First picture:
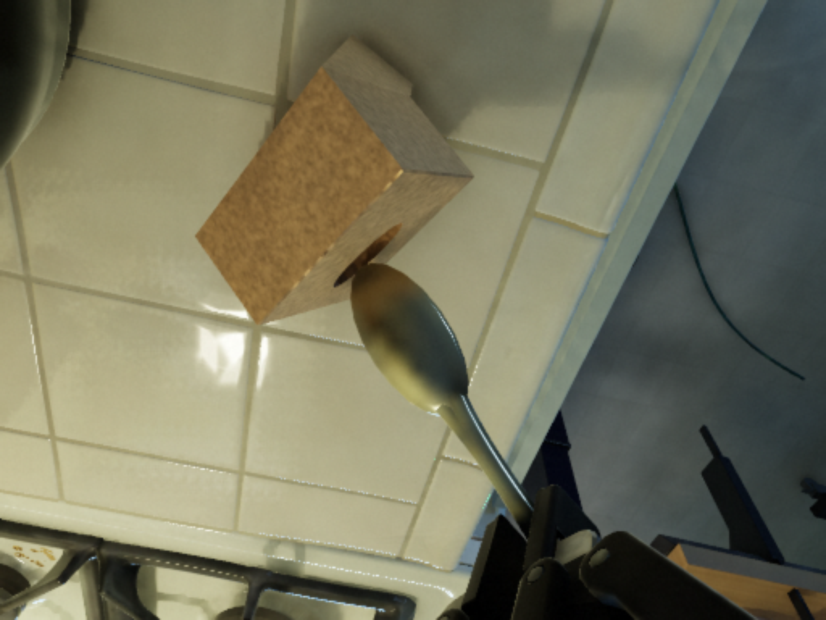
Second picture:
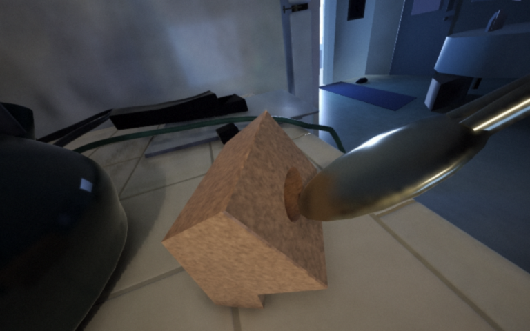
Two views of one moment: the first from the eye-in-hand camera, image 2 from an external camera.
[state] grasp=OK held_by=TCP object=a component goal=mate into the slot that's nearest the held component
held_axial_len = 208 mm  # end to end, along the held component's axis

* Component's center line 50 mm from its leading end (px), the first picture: (439, 388)
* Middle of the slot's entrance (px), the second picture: (294, 190)
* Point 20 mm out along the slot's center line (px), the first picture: (402, 302)
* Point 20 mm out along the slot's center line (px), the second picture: (335, 172)
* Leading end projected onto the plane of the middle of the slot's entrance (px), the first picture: (358, 268)
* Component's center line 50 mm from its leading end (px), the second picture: (435, 136)
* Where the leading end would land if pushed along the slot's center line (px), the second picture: (297, 205)
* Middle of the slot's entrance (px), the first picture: (366, 256)
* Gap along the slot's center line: 0.1 mm

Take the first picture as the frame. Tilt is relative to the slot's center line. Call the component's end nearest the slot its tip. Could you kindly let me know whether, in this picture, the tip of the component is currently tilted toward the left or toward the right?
The tip is tilted toward the right.

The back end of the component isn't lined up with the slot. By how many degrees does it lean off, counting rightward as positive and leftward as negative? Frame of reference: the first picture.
-2°
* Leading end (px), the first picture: (358, 268)

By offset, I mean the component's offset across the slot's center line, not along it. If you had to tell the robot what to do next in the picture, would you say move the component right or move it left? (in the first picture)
I'd say move it right.

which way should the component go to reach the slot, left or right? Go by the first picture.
right

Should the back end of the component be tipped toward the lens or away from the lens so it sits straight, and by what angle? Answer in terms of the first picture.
Away from the lens, 5°

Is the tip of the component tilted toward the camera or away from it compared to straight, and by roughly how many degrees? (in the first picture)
Away from the camera, 5°
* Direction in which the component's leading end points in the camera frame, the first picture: [-0.55, -0.80, 0.24]
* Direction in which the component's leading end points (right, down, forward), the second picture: [-0.66, 0.51, 0.55]
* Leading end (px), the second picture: (297, 205)

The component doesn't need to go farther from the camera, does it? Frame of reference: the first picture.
No, it doesn't.
